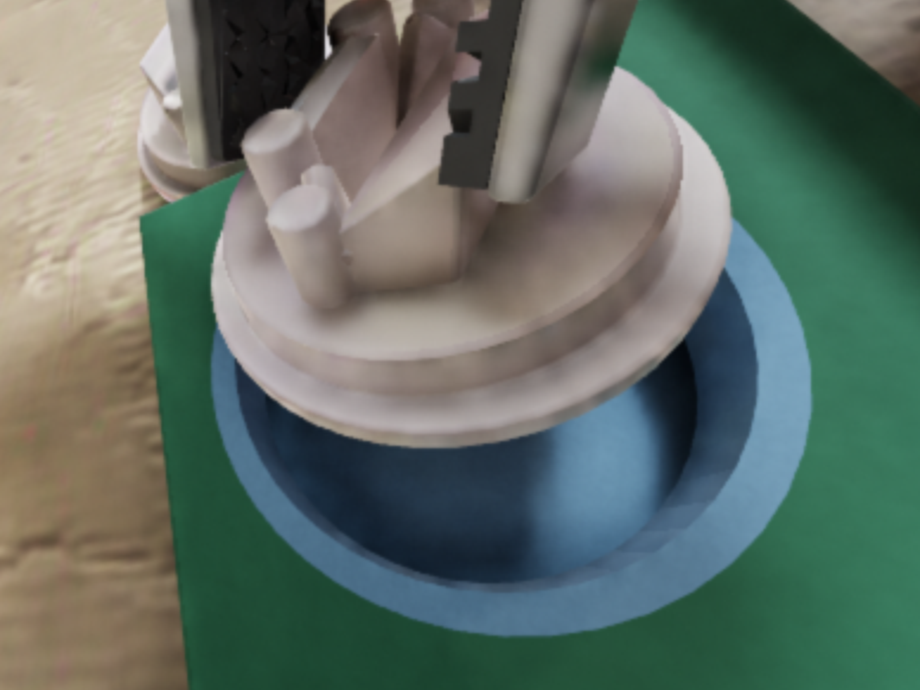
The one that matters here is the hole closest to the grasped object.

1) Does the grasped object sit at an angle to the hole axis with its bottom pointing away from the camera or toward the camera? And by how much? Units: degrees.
Toward, 10°
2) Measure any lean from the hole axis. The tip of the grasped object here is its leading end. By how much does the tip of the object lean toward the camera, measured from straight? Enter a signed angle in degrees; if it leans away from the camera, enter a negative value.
10°
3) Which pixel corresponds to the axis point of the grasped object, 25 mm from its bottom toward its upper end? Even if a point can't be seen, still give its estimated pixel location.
(392, 91)
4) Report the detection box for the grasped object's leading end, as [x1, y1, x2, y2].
[222, 91, 718, 449]
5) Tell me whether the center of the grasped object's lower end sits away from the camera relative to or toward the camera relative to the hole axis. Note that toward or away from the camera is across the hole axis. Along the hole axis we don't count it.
Away
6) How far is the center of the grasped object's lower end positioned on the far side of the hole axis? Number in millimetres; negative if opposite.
12.2
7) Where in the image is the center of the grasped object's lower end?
(420, 236)
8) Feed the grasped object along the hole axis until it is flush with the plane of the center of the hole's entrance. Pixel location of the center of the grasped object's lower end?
(422, 267)
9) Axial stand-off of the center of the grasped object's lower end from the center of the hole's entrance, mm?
9.7 mm
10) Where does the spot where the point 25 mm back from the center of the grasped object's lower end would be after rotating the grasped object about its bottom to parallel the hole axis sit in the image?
(409, 113)
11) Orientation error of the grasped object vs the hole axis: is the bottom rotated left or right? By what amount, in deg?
Right, 4°
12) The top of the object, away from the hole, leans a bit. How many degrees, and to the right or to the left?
4° to the left
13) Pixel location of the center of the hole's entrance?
(447, 333)
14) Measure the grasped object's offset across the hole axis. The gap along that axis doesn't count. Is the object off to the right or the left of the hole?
It's off to the left.
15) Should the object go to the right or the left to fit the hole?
It should go to the right.
